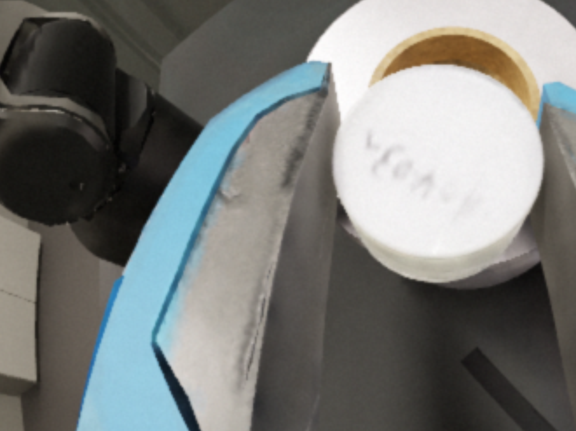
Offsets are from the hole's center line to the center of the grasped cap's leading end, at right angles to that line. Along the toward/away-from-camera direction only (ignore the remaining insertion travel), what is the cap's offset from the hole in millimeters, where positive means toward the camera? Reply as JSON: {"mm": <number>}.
{"mm": 27.0}

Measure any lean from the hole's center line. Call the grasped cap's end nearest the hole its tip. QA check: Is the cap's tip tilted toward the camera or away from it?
The tip is tilted 6° toward the camera.

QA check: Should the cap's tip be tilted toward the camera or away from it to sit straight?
The tip should be tilted 6° away from the camera.

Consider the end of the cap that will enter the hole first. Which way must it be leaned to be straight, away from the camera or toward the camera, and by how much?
Away from the camera, 6°

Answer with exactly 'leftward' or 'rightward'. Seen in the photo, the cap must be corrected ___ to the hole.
rightward

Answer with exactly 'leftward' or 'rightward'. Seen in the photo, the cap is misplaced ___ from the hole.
leftward
